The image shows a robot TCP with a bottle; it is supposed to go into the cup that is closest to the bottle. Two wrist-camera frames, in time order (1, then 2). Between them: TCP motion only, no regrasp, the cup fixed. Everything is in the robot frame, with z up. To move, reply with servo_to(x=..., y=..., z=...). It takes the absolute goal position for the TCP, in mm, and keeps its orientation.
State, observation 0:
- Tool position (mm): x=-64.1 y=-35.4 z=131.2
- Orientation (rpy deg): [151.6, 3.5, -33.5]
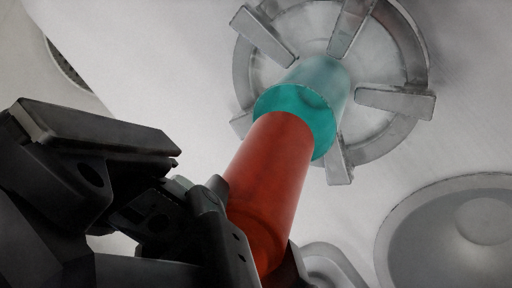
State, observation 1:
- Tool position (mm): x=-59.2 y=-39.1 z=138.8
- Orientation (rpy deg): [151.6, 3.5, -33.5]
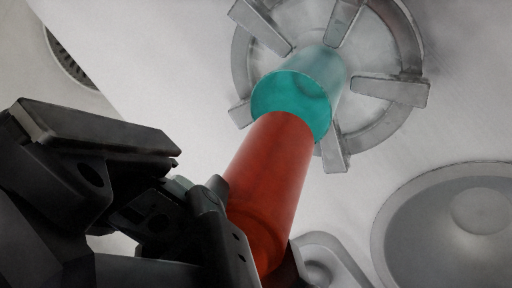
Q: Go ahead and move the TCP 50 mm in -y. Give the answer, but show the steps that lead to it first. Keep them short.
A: Now at x=-59.2 y=-39.1 z=138.8
Move by x=0.0 y=-50.0 z=0.0
x: -59.2 + 0.0 = -59.2
y: -39.1 - 50.0 = -89.1
z: 138.8 + 0.0 = 138.8
=> servo_to(x=-59.2, y=-89.1, z=138.8)
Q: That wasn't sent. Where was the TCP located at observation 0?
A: x=-64.1 y=-35.4 z=131.2
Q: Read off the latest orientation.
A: [151.6, 3.5, -33.5]
